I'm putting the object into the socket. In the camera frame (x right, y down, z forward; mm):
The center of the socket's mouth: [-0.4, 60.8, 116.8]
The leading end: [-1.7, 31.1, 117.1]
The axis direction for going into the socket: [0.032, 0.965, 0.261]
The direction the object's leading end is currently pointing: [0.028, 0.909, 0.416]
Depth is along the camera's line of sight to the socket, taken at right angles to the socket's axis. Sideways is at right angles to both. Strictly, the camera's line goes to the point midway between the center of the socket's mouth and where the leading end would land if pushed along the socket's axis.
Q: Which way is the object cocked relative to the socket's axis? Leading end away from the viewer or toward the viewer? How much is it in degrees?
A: 9° away
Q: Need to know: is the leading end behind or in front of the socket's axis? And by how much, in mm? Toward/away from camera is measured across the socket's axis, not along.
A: 8.0 mm behind
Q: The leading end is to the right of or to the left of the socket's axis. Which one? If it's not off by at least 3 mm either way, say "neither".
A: neither
